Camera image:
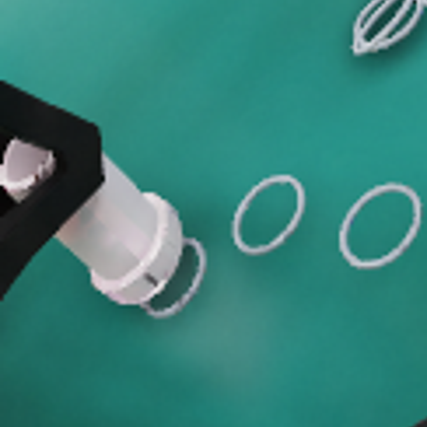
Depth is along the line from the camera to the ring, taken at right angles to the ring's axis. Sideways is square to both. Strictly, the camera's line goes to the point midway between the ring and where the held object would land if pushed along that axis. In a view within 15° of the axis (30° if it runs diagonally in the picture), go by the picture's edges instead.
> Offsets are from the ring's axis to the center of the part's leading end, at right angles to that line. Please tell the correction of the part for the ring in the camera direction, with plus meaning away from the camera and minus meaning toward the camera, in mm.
-9.0 mm
